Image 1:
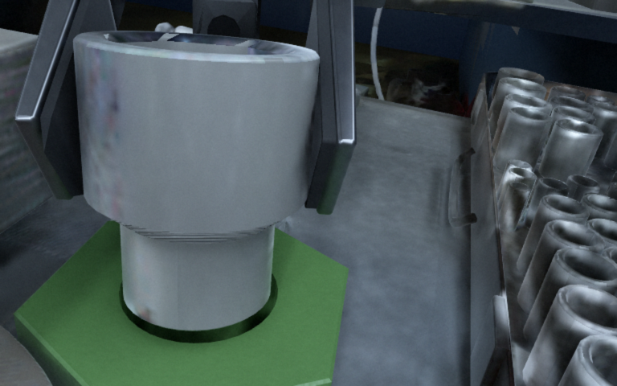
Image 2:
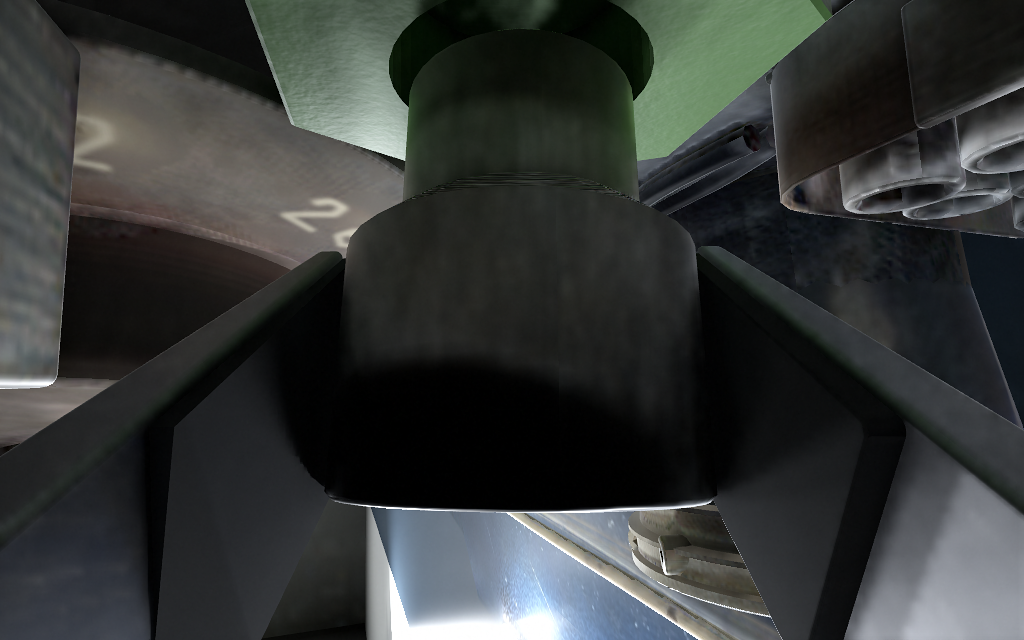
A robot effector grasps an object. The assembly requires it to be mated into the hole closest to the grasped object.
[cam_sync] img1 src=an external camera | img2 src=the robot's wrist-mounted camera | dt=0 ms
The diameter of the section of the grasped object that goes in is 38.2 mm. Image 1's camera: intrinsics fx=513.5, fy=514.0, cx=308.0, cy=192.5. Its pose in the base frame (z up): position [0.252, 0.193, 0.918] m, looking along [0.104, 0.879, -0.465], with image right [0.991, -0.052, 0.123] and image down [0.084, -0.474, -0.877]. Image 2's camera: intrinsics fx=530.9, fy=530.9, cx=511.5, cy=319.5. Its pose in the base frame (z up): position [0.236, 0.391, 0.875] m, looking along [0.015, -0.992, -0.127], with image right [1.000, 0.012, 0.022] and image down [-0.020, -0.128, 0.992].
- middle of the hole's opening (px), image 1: (201, 286)
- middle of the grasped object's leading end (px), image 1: (199, 289)
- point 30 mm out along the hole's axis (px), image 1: (204, 192)
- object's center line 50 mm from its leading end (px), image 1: (201, 104)
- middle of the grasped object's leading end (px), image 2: (520, 111)
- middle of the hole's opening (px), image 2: (520, 81)
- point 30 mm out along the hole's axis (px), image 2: (525, 257)
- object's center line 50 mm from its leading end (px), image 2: (520, 398)
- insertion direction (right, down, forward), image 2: [-0.02, -0.99, 0.13]
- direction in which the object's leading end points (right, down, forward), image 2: [0.01, -0.97, 0.26]
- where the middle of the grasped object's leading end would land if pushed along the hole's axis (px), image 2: (520, 96)
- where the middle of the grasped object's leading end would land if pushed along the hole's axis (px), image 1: (198, 297)
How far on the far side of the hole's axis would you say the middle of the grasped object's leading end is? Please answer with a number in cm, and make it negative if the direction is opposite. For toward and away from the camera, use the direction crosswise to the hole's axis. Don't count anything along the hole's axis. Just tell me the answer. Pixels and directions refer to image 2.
0.46
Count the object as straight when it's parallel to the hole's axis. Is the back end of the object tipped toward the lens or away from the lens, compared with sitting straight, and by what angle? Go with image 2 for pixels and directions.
Toward the lens, 8°
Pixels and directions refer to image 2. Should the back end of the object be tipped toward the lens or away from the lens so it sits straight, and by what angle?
Away from the lens, 8°
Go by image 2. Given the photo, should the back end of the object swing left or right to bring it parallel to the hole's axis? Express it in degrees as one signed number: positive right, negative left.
1
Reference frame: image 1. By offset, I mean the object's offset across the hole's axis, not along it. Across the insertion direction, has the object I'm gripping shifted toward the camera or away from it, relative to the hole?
It has shifted toward the camera.
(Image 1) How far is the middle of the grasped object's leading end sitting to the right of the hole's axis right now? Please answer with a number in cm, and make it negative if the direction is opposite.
-0.05
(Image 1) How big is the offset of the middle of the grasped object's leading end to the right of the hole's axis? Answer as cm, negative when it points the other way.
-0.05
